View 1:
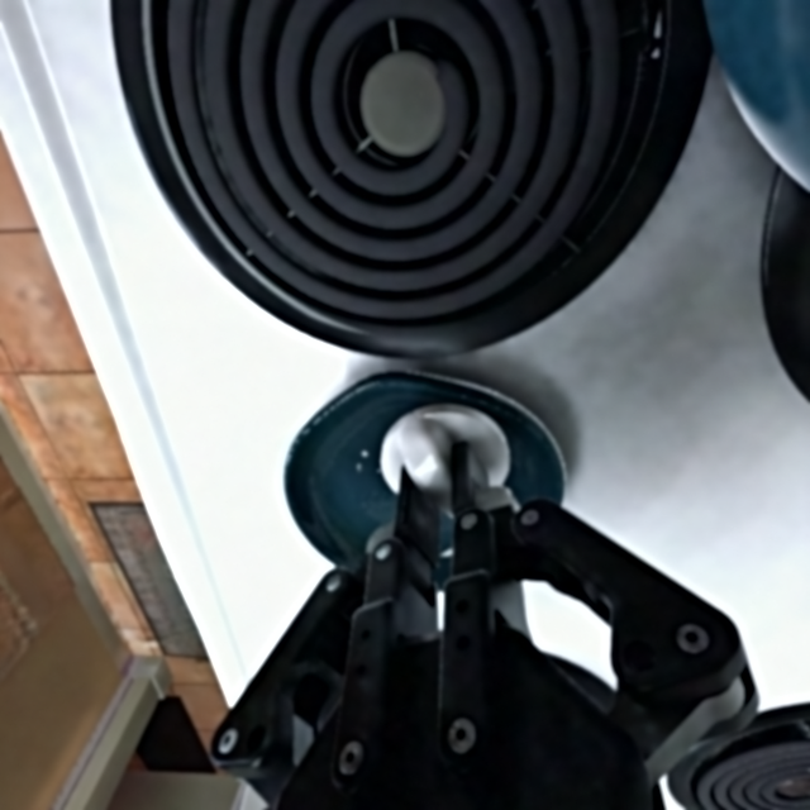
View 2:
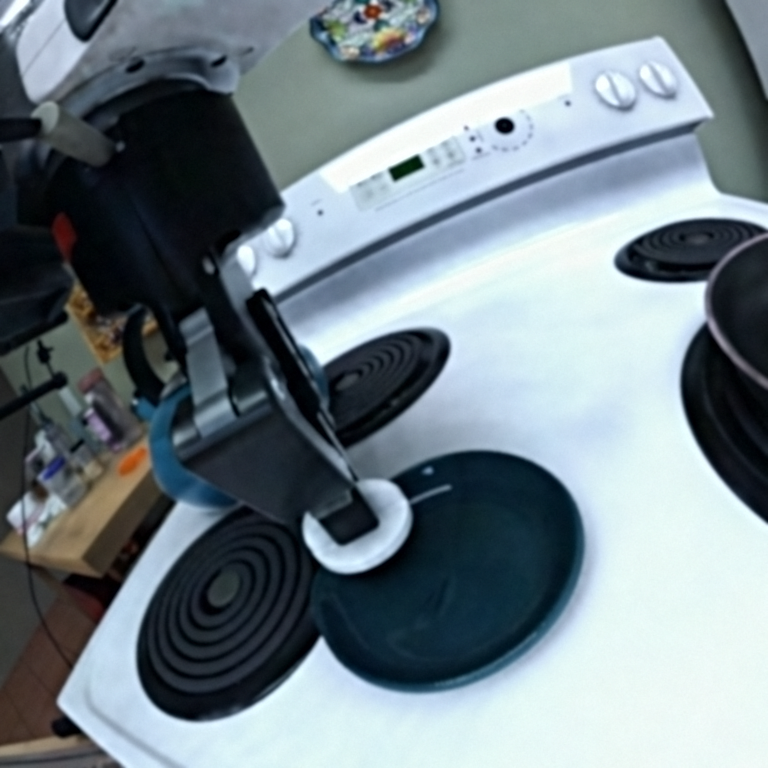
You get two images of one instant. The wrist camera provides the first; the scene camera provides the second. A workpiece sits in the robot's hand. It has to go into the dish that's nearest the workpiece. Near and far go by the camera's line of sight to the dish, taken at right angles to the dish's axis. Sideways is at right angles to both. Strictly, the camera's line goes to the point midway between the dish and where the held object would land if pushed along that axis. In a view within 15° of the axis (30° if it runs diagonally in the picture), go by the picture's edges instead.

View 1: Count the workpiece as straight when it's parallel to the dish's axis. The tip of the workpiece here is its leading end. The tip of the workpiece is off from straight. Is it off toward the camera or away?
toward
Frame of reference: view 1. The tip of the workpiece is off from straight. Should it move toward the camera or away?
away
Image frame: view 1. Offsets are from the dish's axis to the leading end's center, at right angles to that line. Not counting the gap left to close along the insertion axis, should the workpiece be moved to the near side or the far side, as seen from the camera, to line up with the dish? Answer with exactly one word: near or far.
far
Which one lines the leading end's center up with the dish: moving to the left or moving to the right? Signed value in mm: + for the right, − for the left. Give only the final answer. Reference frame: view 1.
-10
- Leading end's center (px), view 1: (444, 456)
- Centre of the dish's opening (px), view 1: (421, 501)
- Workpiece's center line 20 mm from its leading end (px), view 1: (445, 490)
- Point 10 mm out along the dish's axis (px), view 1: (420, 516)
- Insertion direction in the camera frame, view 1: [0.05, -0.50, 0.87]
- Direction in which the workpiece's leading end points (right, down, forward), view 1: [0.05, -0.56, 0.83]
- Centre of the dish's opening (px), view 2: (432, 548)
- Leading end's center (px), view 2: (361, 528)
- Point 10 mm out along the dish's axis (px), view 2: (423, 535)
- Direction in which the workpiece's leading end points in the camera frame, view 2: [0.40, 0.82, 0.41]
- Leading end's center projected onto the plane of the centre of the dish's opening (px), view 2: (372, 541)
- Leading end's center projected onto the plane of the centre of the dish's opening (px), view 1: (444, 441)
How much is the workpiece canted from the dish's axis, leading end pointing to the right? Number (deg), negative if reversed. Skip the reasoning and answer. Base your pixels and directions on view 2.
-3
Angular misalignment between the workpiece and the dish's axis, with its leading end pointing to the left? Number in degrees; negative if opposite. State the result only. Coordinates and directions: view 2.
3
